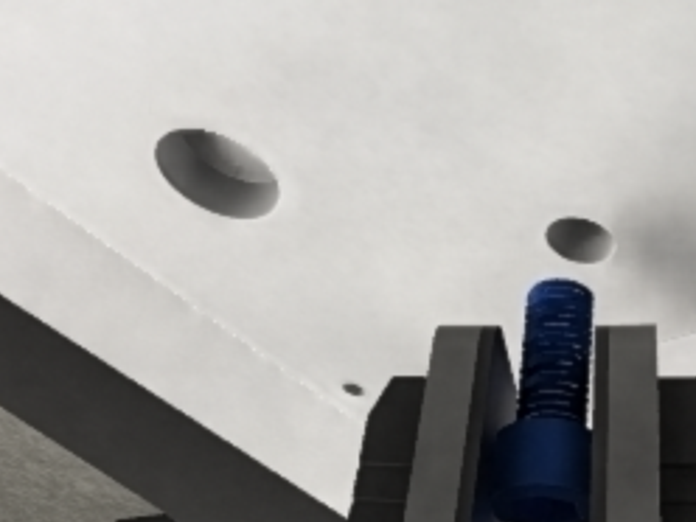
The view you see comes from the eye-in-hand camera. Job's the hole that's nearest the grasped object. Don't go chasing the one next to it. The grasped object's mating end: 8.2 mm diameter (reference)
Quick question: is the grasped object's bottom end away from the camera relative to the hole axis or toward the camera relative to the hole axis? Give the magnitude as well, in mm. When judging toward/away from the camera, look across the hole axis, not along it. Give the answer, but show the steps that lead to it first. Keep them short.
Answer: Leading end at (560, 295), hole at (580, 241)
Gap along the axis ≈ 10.2 mm
Pushed straight in, it lands at (578, 232)
Its miss has a component of 8.5 px toward the camera
Scale that way ≈ 4.9 px/mm
Offset = 8.5 / 4.9 = 1.7 mm
Answer: toward, 1.7 mm
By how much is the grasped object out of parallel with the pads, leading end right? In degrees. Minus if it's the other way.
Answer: 0
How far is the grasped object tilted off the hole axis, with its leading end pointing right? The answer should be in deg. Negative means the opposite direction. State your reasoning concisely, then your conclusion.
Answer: Leading end at (560, 295)
20 mm back along its center line: (550, 441)
If it were straight, that would be at (521, 435)
The difference has a component of 28.8 px right
At about 8.97 px/mm, that's 28.8 / 8.97 = 3.2 mm
Its rear end leans asin(3.2 / 20) = 9° that way, so its leading end points left
Answer: -9
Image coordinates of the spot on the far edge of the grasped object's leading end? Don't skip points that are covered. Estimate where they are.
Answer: (555, 314)
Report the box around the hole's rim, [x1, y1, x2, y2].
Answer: [546, 218, 614, 263]
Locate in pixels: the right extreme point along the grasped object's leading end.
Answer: (594, 299)
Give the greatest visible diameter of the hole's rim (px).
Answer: 69 px
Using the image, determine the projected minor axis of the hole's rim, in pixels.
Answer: 43 px
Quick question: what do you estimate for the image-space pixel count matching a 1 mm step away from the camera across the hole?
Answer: 4.9
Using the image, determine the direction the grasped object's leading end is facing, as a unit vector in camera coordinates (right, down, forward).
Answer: [0.07, -0.81, 0.59]
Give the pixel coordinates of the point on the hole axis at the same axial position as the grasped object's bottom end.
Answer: (563, 304)
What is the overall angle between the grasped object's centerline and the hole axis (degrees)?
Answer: 9 degrees
